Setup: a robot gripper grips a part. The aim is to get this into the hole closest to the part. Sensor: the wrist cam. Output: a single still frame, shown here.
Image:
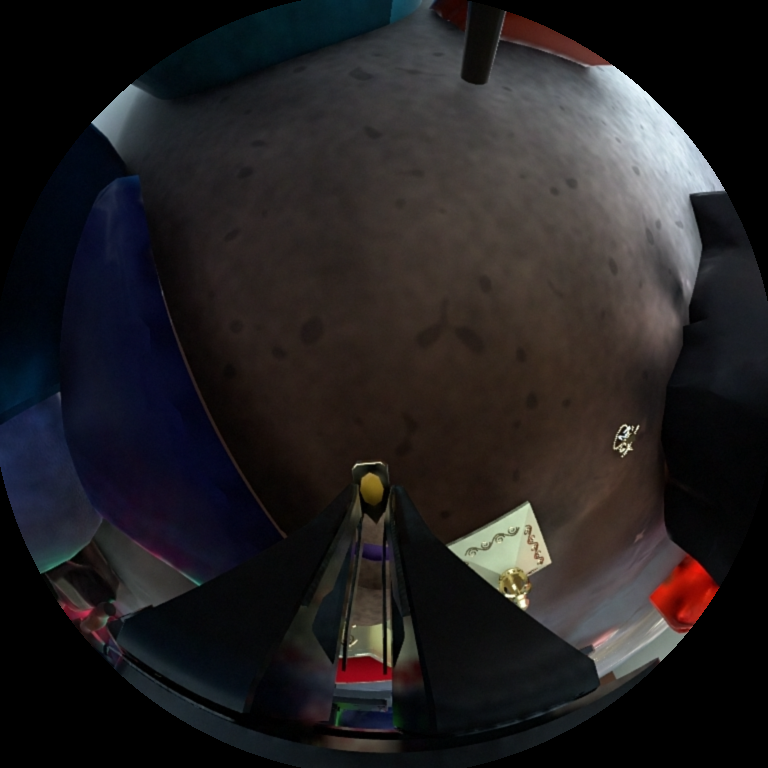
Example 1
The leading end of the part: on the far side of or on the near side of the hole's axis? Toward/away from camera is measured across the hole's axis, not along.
Near side
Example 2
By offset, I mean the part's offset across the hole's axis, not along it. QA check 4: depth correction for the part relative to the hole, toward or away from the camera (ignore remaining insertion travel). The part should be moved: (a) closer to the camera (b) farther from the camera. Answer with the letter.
b
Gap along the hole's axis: 24 mm
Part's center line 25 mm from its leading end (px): [369, 461]
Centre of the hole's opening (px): [373, 552]
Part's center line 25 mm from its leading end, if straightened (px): [390, 466]
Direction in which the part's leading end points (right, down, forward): [0.09, 0.99, 0.08]
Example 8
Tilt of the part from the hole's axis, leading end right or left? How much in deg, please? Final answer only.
Right, 17°
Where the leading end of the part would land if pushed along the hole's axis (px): [366, 563]
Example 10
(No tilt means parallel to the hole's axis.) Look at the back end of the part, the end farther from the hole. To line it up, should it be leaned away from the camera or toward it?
Toward it
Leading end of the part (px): [376, 523]
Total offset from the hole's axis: 8 mm
